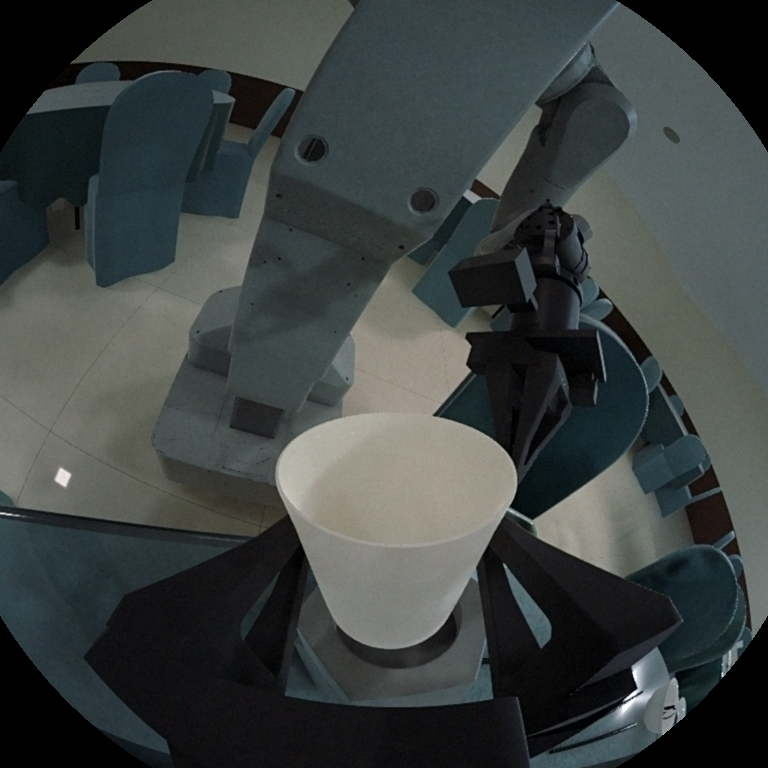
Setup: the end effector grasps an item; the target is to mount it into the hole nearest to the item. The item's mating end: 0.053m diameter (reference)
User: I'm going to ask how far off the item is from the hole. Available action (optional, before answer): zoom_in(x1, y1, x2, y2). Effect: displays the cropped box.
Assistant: zoom_in(200, 350, 610, 760)
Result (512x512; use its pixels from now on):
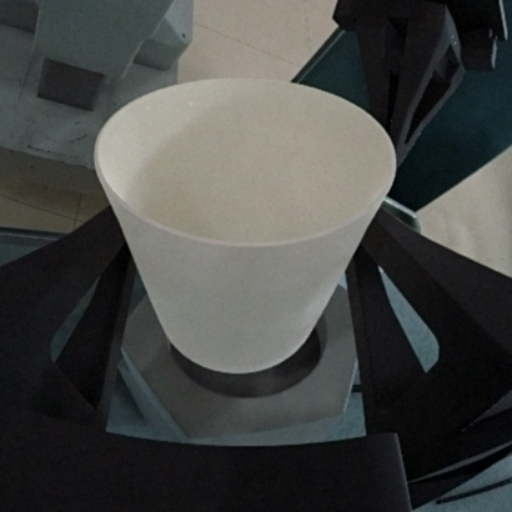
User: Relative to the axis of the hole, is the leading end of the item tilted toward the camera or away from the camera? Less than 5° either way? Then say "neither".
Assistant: neither
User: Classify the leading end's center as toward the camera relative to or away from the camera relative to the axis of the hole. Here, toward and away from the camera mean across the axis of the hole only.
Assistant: Toward
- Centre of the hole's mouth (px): (247, 328)
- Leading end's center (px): (237, 311)
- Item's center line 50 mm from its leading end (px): (242, 207)
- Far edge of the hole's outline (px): (250, 270)
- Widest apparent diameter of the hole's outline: 161 px
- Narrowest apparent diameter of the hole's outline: 127 px
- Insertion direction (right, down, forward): [-0.01, 0.95, 0.31]
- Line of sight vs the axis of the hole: 30°
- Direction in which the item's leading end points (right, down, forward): [-0.02, 0.95, 0.30]
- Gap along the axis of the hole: 15.9 mm
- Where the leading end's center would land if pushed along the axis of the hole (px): (236, 333)
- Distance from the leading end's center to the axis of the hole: 4.8 mm
